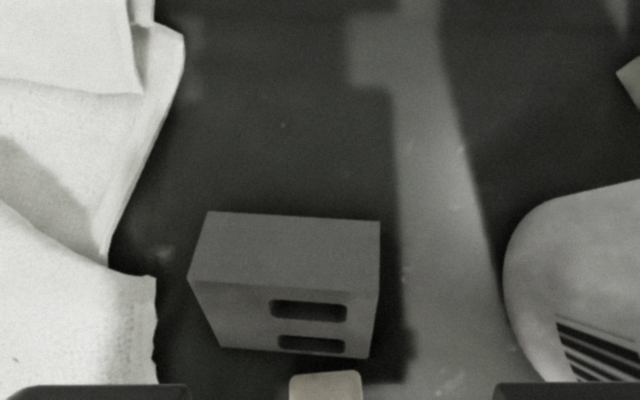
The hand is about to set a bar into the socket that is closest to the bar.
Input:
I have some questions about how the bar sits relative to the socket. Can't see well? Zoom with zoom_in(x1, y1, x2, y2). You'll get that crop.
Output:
zoom_in(180, 190, 390, 400)
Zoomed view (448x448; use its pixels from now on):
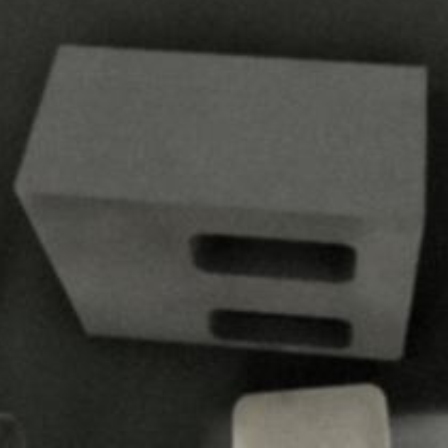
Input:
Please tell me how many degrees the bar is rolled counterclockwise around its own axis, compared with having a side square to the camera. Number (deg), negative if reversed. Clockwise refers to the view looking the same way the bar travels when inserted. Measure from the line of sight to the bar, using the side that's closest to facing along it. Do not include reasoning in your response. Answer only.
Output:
4.6
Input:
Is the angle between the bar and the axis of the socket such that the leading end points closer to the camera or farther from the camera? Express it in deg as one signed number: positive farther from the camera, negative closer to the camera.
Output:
8.5
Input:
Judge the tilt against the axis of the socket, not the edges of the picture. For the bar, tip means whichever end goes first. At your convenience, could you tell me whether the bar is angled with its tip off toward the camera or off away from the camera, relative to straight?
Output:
Away
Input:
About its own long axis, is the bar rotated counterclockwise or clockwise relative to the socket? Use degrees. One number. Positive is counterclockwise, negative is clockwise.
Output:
5.5
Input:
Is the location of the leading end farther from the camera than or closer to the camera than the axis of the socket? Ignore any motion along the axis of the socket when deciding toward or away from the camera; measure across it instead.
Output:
Closer
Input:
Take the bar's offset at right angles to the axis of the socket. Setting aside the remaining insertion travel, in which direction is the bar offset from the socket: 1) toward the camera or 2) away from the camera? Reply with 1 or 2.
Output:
1
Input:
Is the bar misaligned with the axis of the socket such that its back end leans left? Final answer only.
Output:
No
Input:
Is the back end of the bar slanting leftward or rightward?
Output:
It slants rightward.
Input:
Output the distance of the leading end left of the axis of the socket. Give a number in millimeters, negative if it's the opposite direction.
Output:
-6.6
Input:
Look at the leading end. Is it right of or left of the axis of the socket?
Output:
Right
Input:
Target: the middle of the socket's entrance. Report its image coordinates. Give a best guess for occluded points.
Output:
(279, 329)
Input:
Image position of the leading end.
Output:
(310, 400)
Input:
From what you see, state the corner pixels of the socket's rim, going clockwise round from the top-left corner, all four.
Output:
(204, 307), (353, 320), (351, 350), (211, 338)
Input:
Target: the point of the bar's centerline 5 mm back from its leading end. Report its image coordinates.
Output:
(312, 429)
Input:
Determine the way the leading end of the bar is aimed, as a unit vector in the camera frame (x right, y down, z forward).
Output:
[-0.05, -0.67, 0.74]
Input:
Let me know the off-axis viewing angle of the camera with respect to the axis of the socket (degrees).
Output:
68.6°
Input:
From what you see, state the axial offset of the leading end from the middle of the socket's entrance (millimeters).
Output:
13.1 mm
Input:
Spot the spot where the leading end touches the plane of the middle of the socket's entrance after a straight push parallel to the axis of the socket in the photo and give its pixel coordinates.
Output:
(316, 326)
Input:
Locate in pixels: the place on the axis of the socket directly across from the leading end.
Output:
(272, 402)
